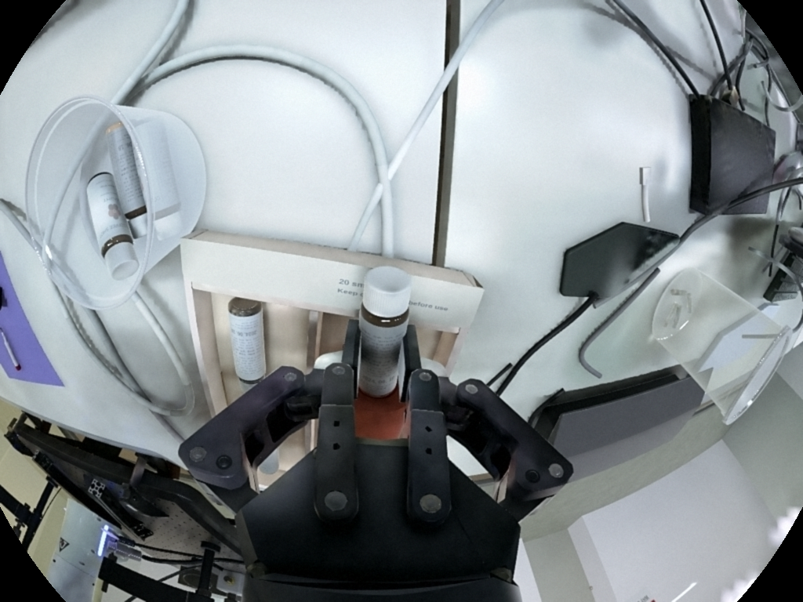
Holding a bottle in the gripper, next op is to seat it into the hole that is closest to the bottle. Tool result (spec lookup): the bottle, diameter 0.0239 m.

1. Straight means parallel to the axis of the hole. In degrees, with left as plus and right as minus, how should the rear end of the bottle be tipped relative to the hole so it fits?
-4°
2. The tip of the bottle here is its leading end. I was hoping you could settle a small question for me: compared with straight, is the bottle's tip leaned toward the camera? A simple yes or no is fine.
No
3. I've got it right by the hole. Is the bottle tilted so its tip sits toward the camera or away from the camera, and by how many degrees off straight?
Tip away from the camera, 11°
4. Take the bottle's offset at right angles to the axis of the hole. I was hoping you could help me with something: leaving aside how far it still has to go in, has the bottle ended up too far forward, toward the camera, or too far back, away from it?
forward
